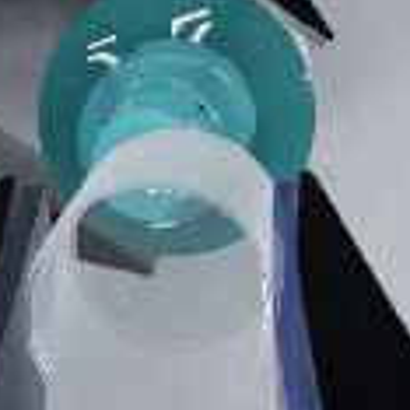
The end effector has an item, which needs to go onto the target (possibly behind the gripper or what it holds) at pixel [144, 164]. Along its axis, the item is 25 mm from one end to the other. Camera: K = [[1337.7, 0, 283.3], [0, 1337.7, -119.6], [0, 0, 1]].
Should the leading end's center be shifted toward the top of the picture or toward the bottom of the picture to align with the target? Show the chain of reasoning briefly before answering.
Leading end at (178, 238), target at (144, 164)
Gap along the axis ≈ 50.0 mm
Pushed straight on, it lands at (214, 149)
Its miss has a component of 14.8 px toward the top of the picture
Scale that way ≈ 7.69 px/mm
Offset = 14.8 / 7.69 = 1.9 mm
Answer: down
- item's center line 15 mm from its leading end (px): (163, 279)
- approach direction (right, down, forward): [0.02, 0.03, 1.00]
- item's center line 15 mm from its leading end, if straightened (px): (161, 281)
